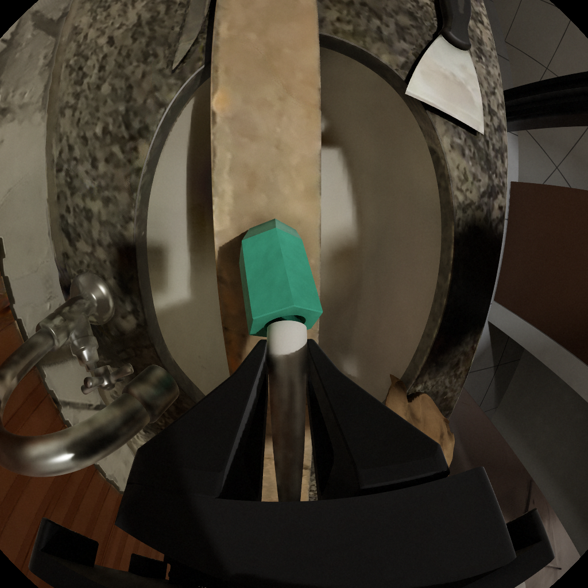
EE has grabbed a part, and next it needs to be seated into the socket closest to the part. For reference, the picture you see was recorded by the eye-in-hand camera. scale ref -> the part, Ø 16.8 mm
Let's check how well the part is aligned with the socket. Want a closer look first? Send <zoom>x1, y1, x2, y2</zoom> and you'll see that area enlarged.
<zoom>210, 290, 440, 520</zoom>
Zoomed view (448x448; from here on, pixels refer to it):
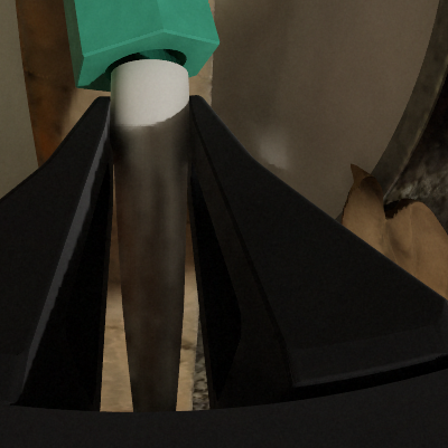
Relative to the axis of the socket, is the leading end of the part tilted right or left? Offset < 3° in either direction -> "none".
Right
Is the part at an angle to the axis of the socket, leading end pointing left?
No
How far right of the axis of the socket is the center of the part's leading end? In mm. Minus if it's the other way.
+0.4
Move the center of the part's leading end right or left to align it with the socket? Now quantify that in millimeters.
Left, 0.4 mm
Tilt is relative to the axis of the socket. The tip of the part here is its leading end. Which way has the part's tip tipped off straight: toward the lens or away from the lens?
Away from the lens, by 4°.
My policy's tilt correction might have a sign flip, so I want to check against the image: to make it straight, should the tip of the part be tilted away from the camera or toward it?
The tip should be tilted toward the camera.
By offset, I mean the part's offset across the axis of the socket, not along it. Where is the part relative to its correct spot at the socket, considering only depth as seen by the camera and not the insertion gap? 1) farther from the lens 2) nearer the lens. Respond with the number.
2
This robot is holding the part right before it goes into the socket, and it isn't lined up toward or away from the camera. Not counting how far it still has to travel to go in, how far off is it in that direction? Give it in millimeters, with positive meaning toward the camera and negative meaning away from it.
+2.2 mm
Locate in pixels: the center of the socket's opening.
(145, 67)
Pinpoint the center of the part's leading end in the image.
(149, 76)
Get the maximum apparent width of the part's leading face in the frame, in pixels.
77 px
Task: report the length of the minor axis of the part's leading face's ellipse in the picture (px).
32 px
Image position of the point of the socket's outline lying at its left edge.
(105, 75)
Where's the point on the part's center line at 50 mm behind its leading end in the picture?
(153, 312)
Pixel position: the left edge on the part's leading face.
(111, 77)
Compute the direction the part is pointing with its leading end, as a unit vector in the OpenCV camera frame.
[-0.02, -0.85, 0.53]
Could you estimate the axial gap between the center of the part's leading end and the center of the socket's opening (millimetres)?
3.1 mm
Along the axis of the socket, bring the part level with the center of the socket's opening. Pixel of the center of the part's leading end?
(146, 63)
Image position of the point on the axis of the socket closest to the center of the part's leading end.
(148, 80)
